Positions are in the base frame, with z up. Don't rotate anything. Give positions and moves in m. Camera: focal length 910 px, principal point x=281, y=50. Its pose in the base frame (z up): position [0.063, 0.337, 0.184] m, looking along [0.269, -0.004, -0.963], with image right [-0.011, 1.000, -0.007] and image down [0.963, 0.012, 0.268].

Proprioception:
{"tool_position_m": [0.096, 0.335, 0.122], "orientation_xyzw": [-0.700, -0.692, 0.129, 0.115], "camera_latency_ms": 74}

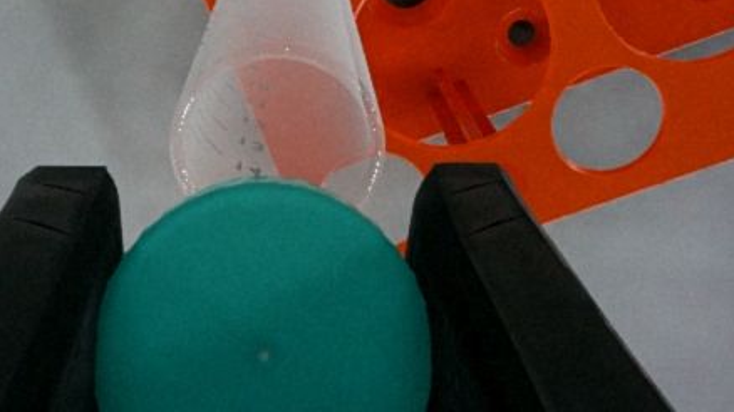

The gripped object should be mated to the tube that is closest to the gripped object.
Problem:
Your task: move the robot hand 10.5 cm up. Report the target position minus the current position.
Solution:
[0.000, 0.000, 0.105]
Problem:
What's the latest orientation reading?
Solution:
[-0.700, -0.692, 0.129, 0.115]
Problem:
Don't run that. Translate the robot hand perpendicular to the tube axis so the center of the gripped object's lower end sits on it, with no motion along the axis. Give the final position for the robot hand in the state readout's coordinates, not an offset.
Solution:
[0.085, 0.336, 0.122]
